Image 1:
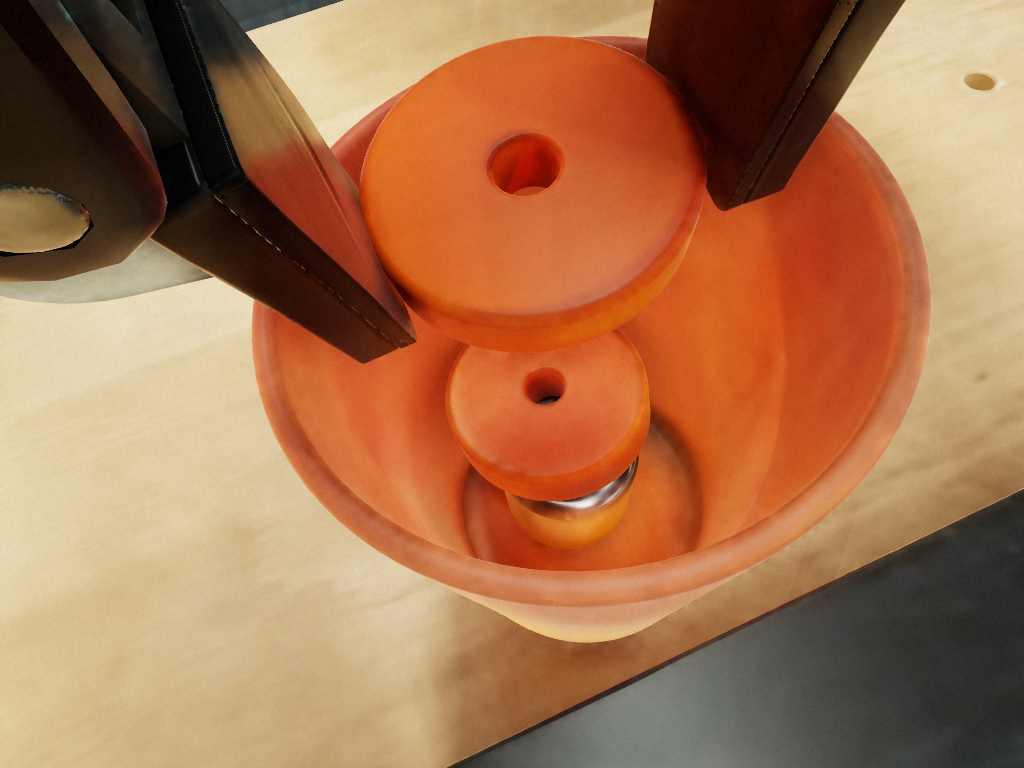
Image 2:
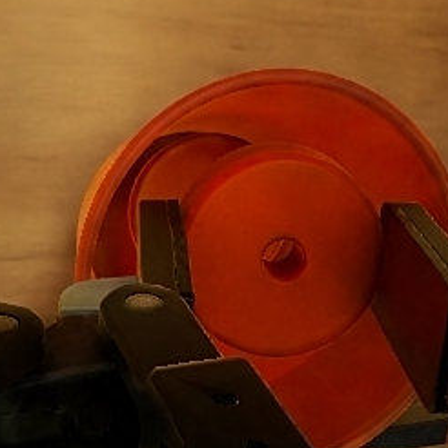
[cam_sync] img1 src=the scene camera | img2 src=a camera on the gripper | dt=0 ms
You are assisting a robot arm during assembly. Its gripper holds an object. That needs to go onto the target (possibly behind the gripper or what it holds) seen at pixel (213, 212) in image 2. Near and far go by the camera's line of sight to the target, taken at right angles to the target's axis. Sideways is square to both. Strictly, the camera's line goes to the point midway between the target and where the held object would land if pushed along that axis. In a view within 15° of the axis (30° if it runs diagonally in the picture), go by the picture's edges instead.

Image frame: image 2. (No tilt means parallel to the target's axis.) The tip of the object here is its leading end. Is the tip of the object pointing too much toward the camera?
No
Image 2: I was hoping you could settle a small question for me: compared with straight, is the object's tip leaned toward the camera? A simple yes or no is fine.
No
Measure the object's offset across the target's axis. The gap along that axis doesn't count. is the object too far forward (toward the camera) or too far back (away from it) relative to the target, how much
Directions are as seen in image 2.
too far back, 1 mm
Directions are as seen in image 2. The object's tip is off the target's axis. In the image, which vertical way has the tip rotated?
Up
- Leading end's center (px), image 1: (532, 214)
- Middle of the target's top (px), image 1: (545, 385)
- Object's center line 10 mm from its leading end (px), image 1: (519, 158)
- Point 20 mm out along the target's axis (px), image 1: (538, 324)
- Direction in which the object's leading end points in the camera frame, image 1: [0.17, 0.34, 0.92]
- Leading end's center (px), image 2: (273, 242)
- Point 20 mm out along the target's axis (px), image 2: (235, 223)
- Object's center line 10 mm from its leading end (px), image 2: (283, 256)
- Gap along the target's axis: 44 mm
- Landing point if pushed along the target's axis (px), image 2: (216, 214)
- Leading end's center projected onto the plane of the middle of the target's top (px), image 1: (549, 386)
